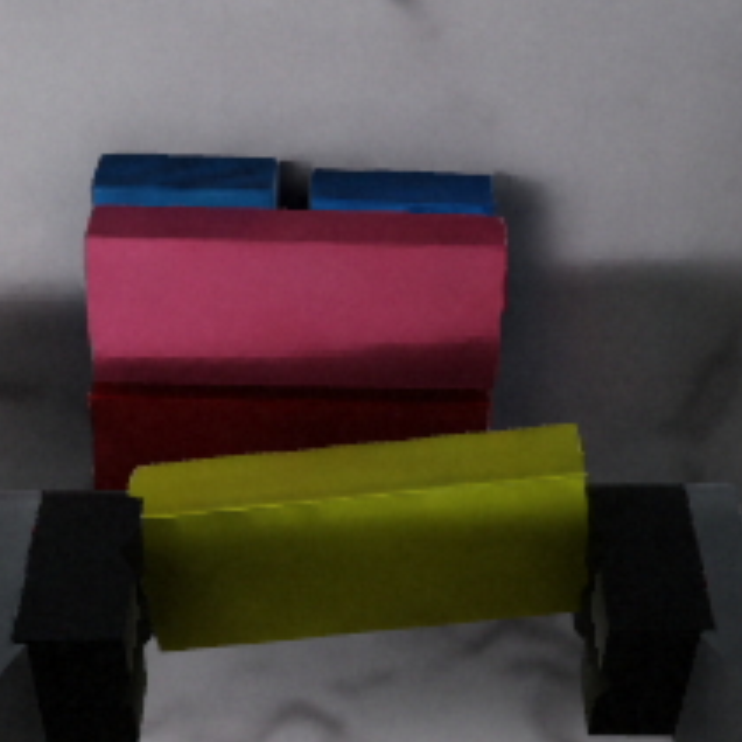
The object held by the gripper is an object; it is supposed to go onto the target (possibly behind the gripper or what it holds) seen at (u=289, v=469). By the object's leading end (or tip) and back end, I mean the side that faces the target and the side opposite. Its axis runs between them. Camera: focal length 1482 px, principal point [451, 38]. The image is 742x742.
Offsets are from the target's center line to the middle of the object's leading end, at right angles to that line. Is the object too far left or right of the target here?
right
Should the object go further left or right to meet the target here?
left
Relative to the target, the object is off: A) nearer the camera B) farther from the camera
A
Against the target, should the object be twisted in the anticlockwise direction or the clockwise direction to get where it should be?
clockwise
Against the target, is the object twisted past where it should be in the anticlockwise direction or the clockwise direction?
anticlockwise
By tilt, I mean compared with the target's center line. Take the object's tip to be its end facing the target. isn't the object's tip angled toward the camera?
yes
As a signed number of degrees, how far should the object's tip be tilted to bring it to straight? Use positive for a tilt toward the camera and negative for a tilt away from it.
-4°
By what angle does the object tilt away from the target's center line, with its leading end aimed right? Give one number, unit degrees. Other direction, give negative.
-1
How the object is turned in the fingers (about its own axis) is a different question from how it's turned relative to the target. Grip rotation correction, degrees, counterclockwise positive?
-7°
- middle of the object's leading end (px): [364, 511]
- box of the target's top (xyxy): [84, 396, 492, 537]
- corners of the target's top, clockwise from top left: [84, 396], [492, 403], [480, 537], [94, 532]
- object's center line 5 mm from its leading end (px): [365, 552]
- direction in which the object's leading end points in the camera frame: [-0.06, -0.52, 0.85]
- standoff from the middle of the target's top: 14 mm
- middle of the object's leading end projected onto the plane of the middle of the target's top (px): [366, 412]
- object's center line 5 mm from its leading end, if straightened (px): [364, 549]
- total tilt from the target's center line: 4°
